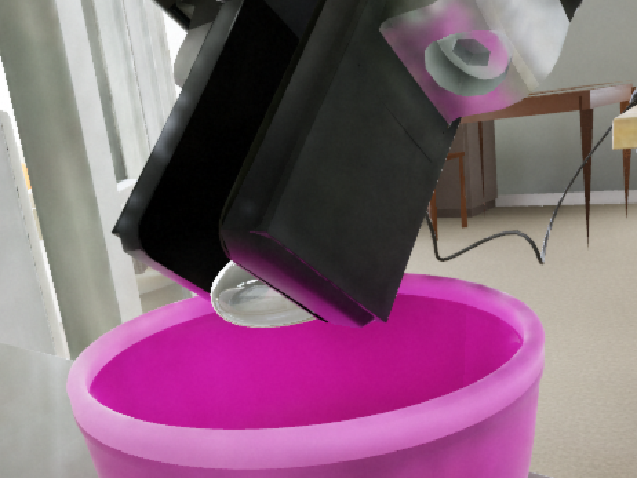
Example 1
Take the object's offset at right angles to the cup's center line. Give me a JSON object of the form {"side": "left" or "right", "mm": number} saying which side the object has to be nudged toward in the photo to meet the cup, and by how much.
{"side": "right", "mm": 0.7}
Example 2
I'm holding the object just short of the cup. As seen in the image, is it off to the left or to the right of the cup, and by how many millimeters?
To the left, 0.7 mm
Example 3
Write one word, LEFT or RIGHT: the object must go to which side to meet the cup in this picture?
RIGHT
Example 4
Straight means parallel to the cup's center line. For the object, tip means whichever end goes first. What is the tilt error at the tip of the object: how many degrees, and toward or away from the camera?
1.9° away from the camera
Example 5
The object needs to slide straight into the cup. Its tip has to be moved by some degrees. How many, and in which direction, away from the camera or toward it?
1.9 degrees, toward the camera.
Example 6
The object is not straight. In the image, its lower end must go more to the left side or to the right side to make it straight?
left
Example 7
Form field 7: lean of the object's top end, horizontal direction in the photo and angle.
Left, 3.2°
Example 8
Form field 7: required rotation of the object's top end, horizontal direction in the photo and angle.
Right, 3.2°
